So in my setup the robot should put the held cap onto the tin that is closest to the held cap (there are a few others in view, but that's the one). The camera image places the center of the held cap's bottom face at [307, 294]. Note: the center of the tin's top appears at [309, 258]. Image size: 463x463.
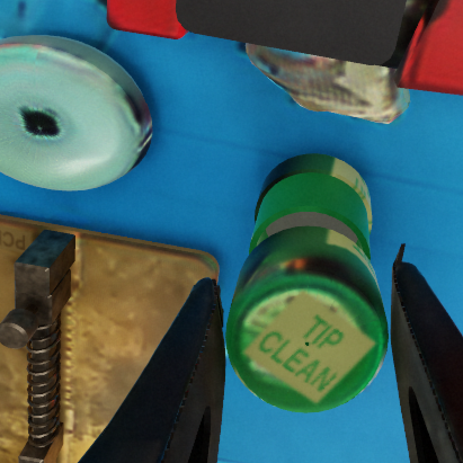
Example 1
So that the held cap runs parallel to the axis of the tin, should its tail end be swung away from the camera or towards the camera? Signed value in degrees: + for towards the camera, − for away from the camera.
-13.3

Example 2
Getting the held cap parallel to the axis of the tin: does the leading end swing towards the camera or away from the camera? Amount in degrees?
Towards, 13.3°

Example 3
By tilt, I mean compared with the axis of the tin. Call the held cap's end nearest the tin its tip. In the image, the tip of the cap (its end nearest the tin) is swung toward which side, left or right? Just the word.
left

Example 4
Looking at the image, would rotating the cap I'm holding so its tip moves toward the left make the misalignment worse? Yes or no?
Yes

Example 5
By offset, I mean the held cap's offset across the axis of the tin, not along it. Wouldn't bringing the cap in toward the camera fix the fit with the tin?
Yes

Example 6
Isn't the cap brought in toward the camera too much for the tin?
No
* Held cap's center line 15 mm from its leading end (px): [307, 337]
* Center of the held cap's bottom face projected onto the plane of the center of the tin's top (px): [308, 278]
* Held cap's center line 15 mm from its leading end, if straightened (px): [301, 352]
